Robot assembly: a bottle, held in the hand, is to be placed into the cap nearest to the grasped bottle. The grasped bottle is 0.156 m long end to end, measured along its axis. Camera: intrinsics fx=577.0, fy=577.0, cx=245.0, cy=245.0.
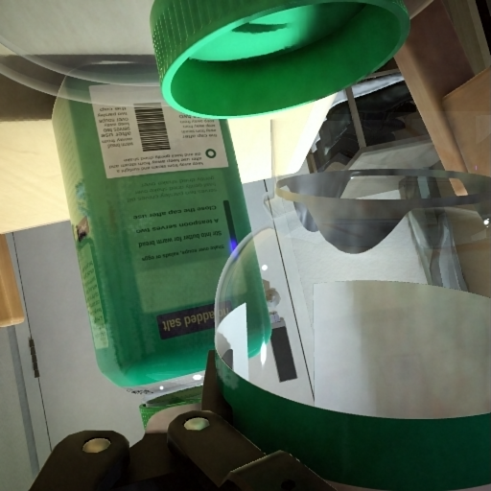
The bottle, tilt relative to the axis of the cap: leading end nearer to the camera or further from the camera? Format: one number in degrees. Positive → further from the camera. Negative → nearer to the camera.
-18
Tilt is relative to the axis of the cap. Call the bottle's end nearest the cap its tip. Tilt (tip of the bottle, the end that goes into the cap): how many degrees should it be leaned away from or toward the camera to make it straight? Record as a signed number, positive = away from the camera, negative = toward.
18°
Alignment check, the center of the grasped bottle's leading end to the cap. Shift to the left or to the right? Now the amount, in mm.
19 mm left
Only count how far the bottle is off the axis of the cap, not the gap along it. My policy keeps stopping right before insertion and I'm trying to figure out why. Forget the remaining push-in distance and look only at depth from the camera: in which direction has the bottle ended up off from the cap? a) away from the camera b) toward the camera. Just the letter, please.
b
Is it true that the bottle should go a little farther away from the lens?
Yes
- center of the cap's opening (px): x=284, y=67
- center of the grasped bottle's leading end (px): x=385, y=115
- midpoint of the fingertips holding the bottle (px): x=359, y=364
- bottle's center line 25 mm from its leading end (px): x=383, y=226
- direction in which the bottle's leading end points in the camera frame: [-0.04, -0.97, -0.24]
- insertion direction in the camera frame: [-0.21, -0.97, 0.11]
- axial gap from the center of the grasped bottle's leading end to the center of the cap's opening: 19 mm
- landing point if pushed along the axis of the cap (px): x=364, y=33
